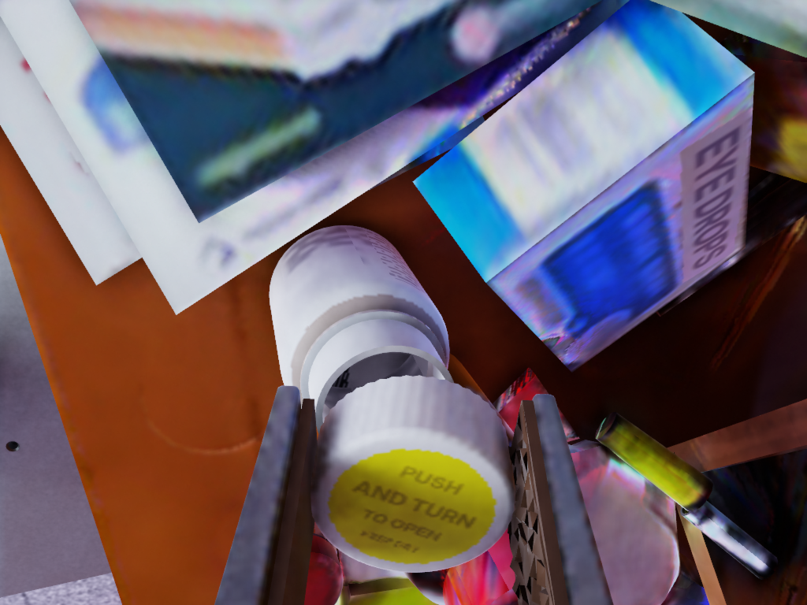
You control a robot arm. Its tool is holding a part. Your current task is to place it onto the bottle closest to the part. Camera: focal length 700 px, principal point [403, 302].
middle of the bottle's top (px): [387, 409]
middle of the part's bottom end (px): [412, 450]
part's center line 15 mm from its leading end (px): [411, 510]
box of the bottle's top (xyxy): [316, 346, 456, 468]
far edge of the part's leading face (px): [439, 512]
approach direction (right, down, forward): [-0.23, -0.40, 0.89]
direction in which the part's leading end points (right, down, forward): [0.02, -0.53, 0.85]
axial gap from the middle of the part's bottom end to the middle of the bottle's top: 15 mm
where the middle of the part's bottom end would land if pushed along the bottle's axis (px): [395, 410]
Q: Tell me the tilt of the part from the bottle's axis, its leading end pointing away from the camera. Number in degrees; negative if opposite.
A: -3.2
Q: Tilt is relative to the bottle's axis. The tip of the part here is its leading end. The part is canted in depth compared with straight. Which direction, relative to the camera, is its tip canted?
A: Toward the camera
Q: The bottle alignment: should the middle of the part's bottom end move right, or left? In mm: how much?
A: left, 2 mm
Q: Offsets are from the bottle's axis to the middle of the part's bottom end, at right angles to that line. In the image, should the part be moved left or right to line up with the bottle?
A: Left
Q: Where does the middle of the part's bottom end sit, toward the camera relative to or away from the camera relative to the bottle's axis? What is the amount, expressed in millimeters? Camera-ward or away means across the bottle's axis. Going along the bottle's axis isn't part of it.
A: away, 1 mm
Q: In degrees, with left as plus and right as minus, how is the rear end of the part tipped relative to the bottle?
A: +16.5°
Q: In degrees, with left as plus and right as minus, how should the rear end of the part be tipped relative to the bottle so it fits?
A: -16.5°
